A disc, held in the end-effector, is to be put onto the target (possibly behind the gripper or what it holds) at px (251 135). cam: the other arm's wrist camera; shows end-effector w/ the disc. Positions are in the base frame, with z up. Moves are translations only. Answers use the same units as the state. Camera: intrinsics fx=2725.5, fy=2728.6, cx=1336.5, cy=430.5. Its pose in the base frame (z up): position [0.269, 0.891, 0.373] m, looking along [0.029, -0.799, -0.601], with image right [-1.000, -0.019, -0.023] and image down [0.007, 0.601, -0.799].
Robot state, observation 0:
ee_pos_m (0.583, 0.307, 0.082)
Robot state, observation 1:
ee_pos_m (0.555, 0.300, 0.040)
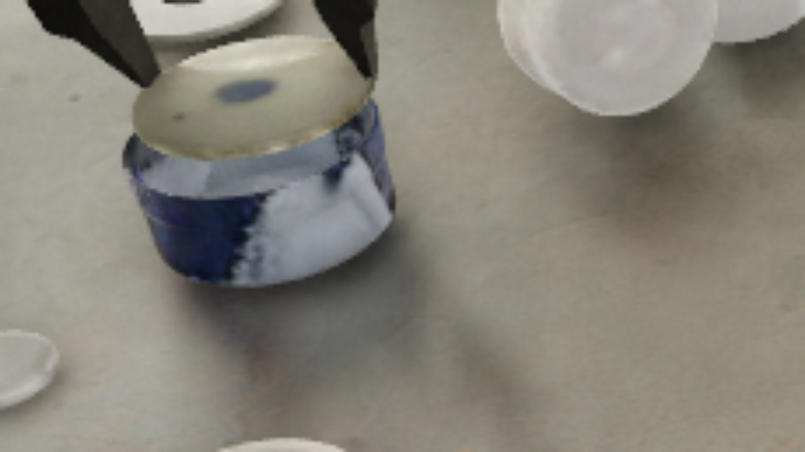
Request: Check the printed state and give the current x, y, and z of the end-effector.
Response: (0.555, 0.300, 0.040)
